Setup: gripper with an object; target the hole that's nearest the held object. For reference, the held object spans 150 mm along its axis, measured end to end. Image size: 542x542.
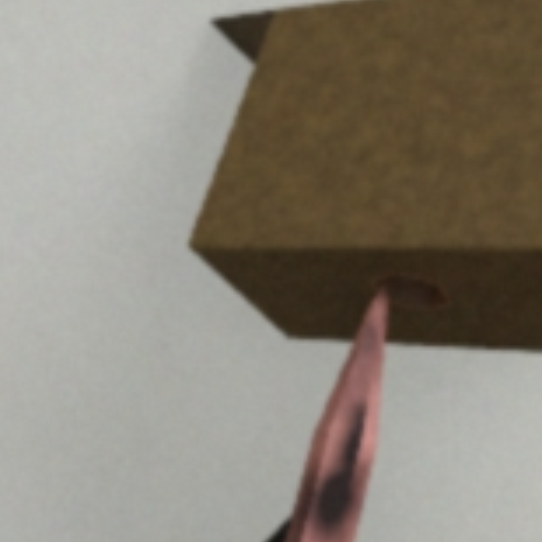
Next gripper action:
Move the object 3.3 mm right and 4.3 mm farther from the camera. Then guide it straight in.
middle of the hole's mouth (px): x=410, y=291
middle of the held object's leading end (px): x=384, y=283
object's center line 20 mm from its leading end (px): x=344, y=441
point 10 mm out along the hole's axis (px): x=390, y=365
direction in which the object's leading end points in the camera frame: [0.24, -0.88, 0.41]
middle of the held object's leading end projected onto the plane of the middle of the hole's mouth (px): x=388, y=270
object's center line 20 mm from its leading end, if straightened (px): x=339, y=440
